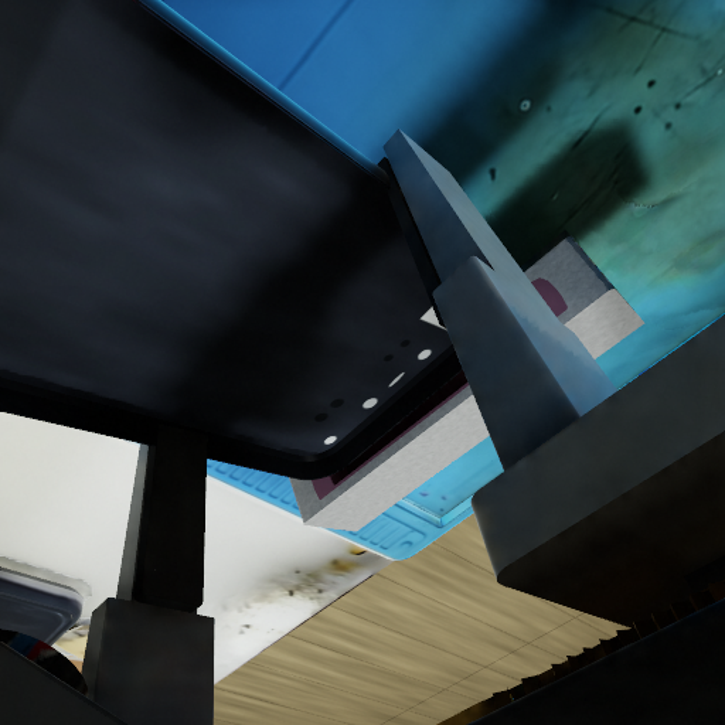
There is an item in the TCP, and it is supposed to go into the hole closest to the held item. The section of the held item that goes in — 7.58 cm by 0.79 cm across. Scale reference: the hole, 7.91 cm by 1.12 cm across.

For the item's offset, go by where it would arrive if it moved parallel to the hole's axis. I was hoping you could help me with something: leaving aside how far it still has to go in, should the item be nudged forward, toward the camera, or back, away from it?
back
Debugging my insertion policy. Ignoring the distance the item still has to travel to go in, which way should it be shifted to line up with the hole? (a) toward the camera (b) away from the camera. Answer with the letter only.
b
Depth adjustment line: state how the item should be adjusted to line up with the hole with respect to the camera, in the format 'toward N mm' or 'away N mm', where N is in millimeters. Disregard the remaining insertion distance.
away 12.7 mm
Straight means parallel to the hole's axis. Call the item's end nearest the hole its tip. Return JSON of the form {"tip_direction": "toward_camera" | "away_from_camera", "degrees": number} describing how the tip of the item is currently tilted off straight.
{"tip_direction": "toward_camera", "degrees": 5}
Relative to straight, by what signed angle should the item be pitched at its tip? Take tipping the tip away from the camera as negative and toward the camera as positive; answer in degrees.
-5°
